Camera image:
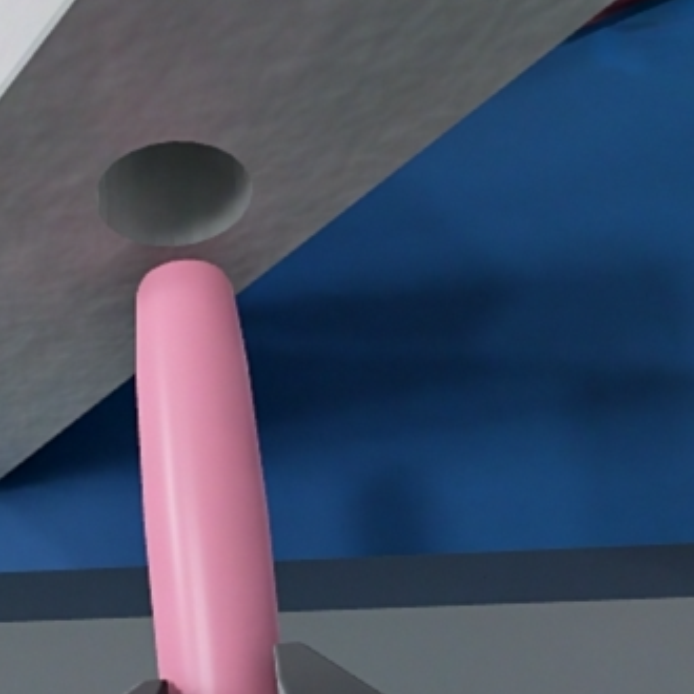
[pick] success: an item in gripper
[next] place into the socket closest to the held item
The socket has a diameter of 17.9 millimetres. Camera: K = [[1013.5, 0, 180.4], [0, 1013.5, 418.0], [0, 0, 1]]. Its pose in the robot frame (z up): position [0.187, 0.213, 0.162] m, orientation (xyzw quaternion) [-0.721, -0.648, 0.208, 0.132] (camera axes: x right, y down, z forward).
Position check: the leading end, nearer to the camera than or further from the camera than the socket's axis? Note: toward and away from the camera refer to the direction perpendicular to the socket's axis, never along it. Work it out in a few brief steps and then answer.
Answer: Leading end at (183, 284), socket at (173, 197)
Gap along the axis ≈ 4.1 mm
Pushed straight in, it lands at (181, 257)
Its miss has a component of 60.3 px further from the camera
Scale that way ≈ 5.32 px/mm
Offset = 60.3 / 5.32 = 11.3 mm
So: further
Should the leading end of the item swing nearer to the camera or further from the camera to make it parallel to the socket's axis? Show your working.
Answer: If it were straight, the item would be seen about 54° from end-on
It's seen about 58° from end-on
Its rear end leans 58 - 54 = 4° further from the camera, so its leading end points nearer to the camera
So: further
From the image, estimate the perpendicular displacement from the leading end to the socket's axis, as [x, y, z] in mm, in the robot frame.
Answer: [0.0, 0.6, 11.3]
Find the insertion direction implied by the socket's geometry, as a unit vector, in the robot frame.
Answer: [-1.00, 0.00, 0.00]
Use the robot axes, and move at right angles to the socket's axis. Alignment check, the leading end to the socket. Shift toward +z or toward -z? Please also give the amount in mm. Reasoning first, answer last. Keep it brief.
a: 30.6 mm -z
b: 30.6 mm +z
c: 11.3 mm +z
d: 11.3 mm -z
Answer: Move to the right ≈ -0.3 mm, along [0.00, 1.00, -0.07]
Move further from the camera ≈ -11.3 mm, along [0.00, -0.07, -1.00]
z: -0.3 × -0.07 + -11.3 × -1.0 = 11.3 mm
So: c
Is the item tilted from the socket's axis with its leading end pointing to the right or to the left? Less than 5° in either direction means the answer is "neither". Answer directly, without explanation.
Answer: neither
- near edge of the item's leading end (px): (181, 257)
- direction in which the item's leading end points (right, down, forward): [-0.08, -0.91, 0.41]
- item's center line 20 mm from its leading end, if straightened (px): (197, 428)
